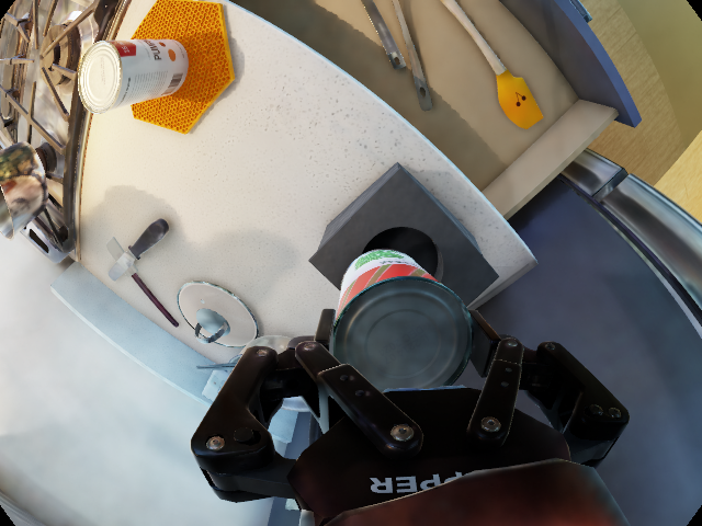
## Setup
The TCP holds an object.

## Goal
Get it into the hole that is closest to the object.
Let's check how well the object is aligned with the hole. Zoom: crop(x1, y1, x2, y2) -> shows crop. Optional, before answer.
crop(250, 170, 510, 430)
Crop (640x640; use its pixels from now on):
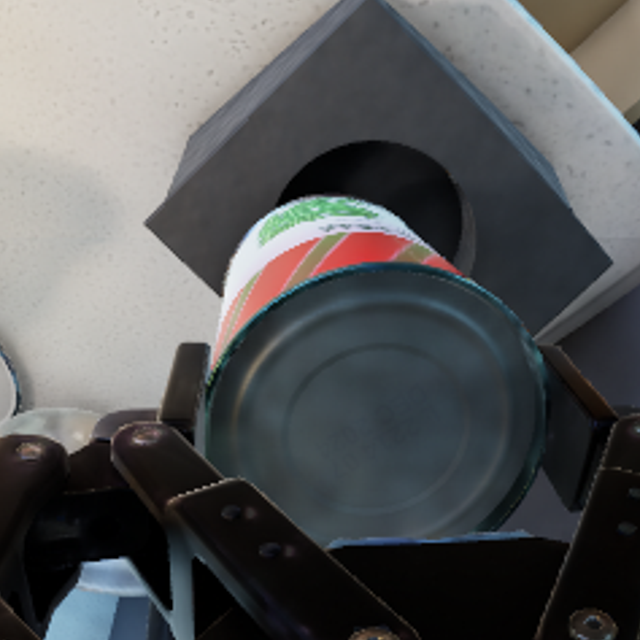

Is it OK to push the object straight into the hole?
No. Swing the object's tail end 6° left and 4° away from the camera, pivoting on its leading end. Shift the object 17.7 mm right and 11.0 mm toward the camera. Then push it straight in.

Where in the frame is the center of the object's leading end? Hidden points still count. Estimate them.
(329, 299)

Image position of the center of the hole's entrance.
(372, 245)

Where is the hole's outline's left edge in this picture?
(268, 255)

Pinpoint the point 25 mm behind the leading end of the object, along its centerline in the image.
(336, 320)

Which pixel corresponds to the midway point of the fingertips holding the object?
(365, 368)

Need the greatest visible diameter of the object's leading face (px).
212

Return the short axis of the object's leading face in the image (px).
202

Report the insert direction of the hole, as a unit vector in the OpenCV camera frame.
[0.11, -0.25, 0.96]

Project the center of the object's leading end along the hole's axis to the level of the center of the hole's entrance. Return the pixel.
(329, 277)
